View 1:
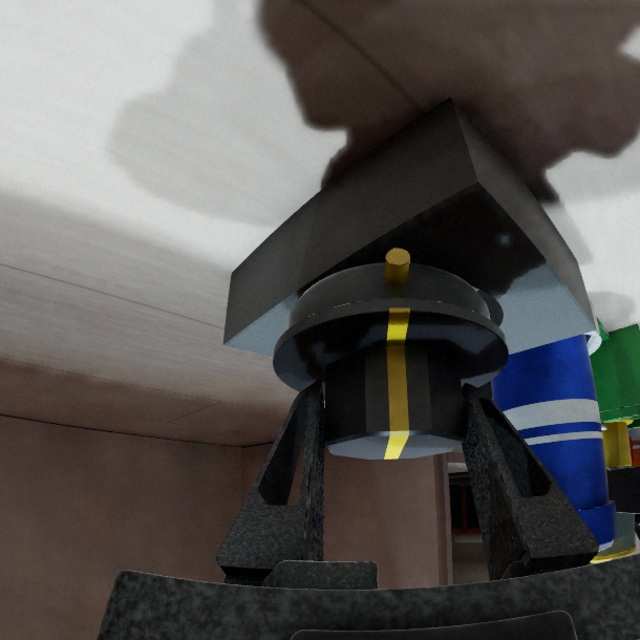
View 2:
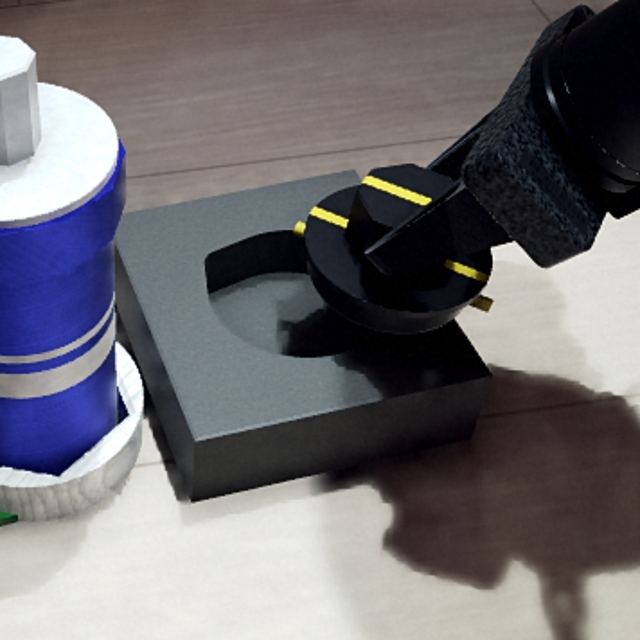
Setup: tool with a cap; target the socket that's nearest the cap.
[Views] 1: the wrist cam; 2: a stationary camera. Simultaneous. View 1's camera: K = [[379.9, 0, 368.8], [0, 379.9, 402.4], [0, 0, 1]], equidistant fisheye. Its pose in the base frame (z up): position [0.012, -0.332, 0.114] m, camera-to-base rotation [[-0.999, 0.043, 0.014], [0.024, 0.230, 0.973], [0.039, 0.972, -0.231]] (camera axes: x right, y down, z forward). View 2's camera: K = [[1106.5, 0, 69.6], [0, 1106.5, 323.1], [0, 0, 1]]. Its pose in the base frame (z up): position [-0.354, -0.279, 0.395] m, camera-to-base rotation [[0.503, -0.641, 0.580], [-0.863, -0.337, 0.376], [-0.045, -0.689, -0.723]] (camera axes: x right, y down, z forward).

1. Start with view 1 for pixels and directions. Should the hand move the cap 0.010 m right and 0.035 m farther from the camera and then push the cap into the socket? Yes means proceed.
No. Swing the cap's rear end 4° farther from the camera, pivoting on its leading end. Then make that move, and slide it straight in.
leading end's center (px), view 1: (388, 319)
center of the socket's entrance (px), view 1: (414, 327)
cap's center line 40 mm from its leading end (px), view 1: (393, 430)
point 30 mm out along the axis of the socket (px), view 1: (419, 391)
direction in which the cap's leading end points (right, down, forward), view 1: [-0.02, -0.95, 0.30]
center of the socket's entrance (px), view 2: (298, 290)
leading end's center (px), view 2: (386, 277)
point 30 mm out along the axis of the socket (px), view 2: (305, 240)
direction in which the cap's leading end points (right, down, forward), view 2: [-0.02, 0.67, 0.74]
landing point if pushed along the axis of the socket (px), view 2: (382, 297)
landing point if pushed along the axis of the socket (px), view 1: (386, 290)
